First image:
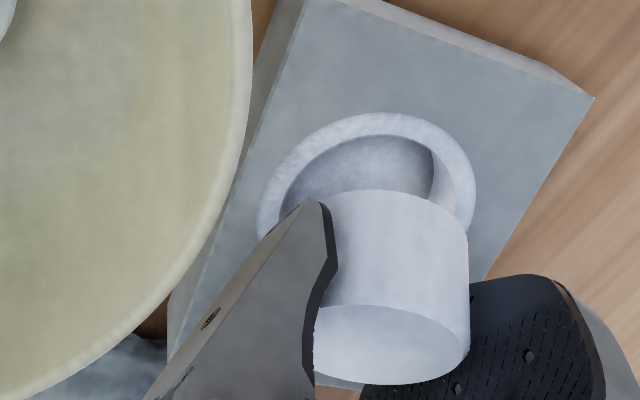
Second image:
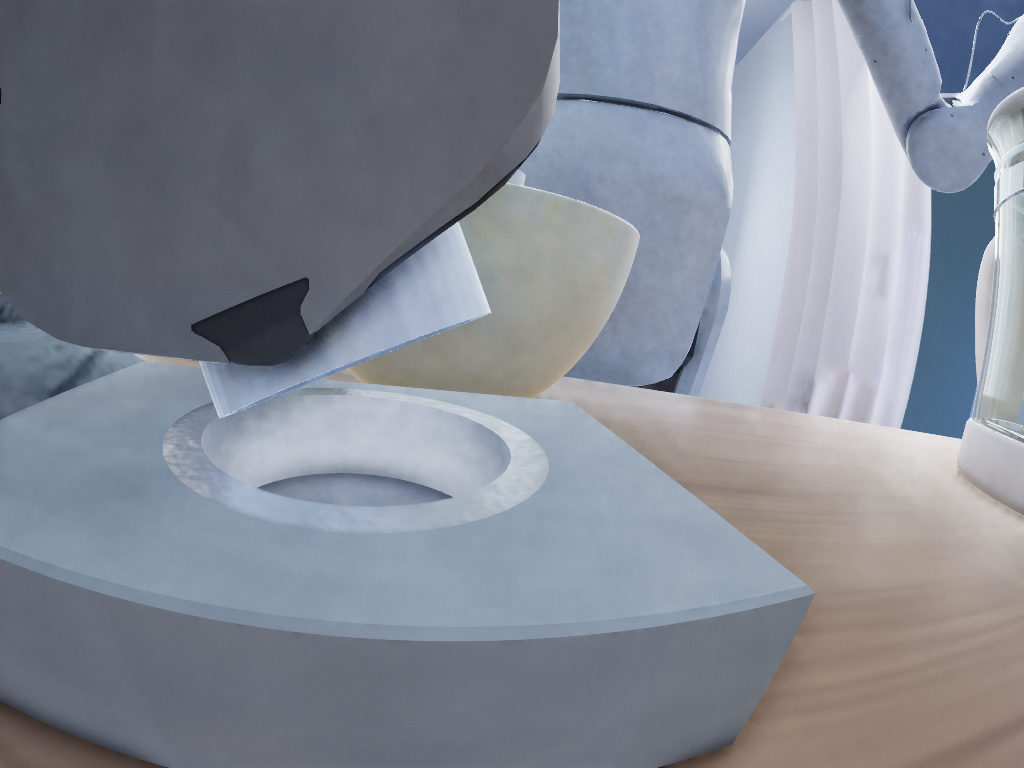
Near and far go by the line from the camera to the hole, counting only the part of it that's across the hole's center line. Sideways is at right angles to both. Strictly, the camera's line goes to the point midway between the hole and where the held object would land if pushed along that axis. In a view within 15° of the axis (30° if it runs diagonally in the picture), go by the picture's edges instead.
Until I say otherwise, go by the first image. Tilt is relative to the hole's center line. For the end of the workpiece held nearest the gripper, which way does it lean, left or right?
left

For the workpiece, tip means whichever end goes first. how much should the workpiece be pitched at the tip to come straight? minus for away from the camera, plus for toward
-13°

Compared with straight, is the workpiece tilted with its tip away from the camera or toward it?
It's tilted with its tip toward the camera.

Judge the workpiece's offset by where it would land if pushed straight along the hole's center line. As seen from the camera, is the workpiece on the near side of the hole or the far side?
far
